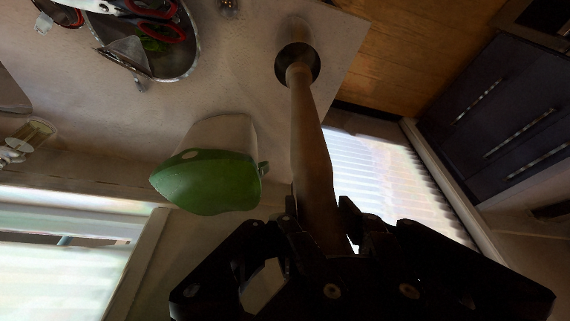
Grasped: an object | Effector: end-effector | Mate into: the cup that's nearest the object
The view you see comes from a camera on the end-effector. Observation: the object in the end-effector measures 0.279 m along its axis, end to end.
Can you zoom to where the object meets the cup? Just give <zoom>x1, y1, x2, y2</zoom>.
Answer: <zoom>240, 0, 390, 150</zoom>
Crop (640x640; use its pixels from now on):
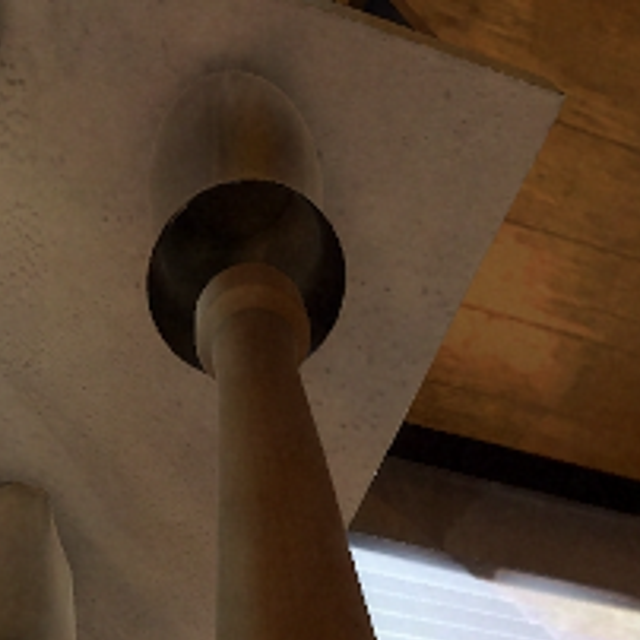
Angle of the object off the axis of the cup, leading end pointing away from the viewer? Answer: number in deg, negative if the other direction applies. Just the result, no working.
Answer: -1
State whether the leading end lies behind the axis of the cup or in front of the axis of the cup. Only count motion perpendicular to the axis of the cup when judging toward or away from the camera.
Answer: in front
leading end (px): [249, 316]
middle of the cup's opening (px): [246, 287]
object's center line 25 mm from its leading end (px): [253, 350]
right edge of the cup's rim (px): [344, 269]
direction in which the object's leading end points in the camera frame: [-0.02, -0.75, 0.66]
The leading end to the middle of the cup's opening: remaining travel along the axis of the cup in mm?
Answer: Unclear from this far: about 14 to 53 mm. A closer look would settle it.
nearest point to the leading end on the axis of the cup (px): [252, 335]
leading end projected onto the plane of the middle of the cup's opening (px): [243, 269]
